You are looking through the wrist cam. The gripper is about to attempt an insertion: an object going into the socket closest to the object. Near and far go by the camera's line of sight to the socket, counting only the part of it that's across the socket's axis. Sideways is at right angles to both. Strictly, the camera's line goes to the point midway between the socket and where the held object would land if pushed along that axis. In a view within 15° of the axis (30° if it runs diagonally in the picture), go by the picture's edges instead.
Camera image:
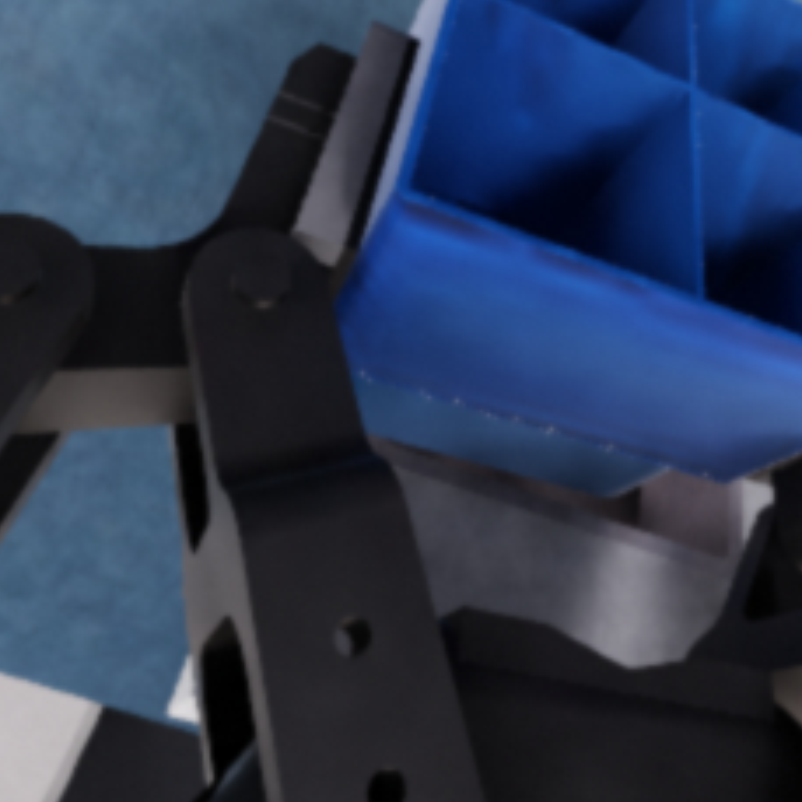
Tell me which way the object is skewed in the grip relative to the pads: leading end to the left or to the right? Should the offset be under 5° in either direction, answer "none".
none
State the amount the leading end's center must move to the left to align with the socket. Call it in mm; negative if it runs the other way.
-16.6
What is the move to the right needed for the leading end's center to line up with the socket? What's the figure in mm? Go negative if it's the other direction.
+16.6
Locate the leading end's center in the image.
(500, 302)
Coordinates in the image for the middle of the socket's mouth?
(589, 339)
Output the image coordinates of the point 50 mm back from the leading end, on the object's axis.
(651, 134)
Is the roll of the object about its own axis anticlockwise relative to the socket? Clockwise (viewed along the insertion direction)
Yes
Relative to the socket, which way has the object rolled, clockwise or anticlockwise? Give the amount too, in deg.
Anticlockwise, 4°
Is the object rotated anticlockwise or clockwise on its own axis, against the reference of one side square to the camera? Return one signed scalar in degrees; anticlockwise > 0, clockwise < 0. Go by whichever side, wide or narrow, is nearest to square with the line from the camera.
+28
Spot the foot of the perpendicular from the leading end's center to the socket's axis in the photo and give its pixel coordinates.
(597, 332)
